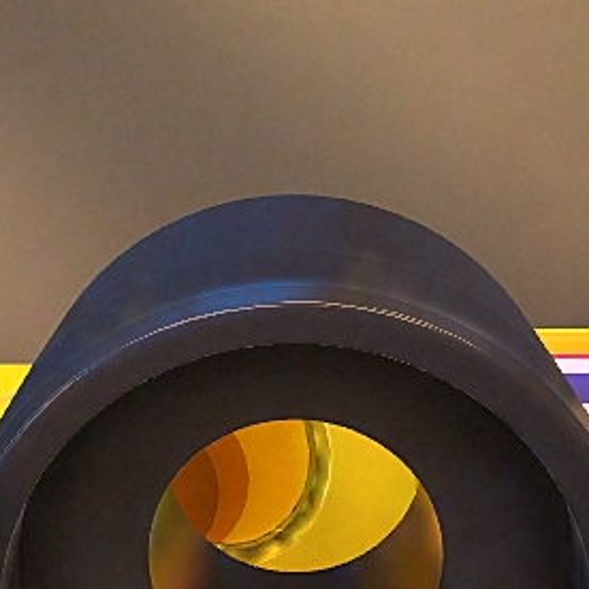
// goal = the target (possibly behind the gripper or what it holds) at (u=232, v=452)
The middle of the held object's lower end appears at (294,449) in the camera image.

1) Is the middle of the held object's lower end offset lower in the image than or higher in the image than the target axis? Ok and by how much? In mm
Lower, 2.1 mm

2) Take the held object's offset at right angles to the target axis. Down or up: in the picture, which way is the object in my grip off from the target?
down

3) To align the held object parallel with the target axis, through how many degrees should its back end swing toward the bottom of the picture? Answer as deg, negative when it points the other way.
-36

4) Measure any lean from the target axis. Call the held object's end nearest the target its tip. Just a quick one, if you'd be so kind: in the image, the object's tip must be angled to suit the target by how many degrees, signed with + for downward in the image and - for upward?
+36°

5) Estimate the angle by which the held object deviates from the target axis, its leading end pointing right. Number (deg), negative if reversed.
12

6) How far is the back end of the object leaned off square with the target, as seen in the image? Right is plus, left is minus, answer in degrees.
-12°
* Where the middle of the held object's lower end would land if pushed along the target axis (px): (238,475)
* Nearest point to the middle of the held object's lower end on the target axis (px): (286,422)
